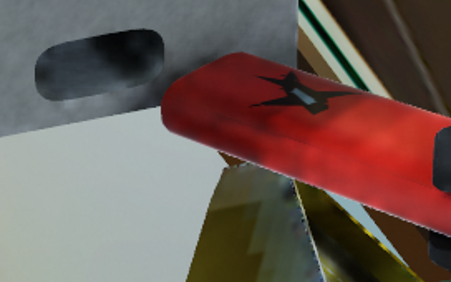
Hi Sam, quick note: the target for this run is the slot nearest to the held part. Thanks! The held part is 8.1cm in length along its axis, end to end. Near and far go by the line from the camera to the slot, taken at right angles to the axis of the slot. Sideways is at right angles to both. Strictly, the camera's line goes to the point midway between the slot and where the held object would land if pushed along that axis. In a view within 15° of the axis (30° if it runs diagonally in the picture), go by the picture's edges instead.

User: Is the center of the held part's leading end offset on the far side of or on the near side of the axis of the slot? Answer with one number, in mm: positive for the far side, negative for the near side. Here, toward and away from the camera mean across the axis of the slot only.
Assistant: 15
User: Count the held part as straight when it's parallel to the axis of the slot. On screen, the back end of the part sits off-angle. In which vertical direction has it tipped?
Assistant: Up
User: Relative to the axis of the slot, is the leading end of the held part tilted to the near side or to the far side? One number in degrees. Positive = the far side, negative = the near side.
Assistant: -17
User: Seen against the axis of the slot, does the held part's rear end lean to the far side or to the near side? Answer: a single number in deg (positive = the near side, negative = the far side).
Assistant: -17
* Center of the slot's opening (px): (100, 64)
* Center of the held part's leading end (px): (200, 89)
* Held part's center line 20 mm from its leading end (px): (292, 121)
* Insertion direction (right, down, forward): [-0.38, -0.34, 0.86]
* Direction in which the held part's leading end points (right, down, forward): [-0.73, -0.24, 0.64]
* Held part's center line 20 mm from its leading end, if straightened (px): (252, 135)
